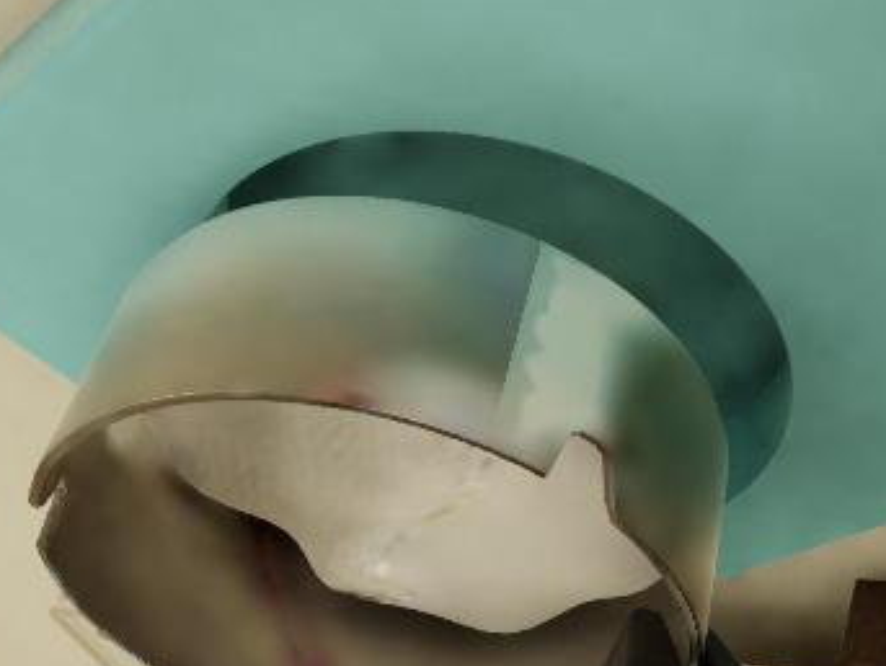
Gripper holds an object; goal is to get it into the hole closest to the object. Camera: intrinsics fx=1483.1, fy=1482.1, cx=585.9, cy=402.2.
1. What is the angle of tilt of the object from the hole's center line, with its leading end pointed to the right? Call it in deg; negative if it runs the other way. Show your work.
Leading end at (423, 417)
30 mm back along its center line: (364, 610)
If it were straight, that would be at (362, 610)
The difference has a component of 1.7 px to the right
At about 8.39 px/mm, that's 1.7 / 8.39 = 0.2 mm
Its rear end leans asin(0.2 / 30) = 0° that way
Answer: 0
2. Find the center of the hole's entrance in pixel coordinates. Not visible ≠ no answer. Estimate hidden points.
(485, 369)
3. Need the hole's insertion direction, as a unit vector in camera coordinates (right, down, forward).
[0.17, -0.76, 0.62]
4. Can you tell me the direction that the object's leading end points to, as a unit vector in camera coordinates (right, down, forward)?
[0.17, -0.77, 0.62]
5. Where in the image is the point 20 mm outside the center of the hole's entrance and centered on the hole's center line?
(451, 485)
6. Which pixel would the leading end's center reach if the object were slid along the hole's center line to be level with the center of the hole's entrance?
(441, 357)
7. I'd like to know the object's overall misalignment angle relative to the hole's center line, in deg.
0 degrees
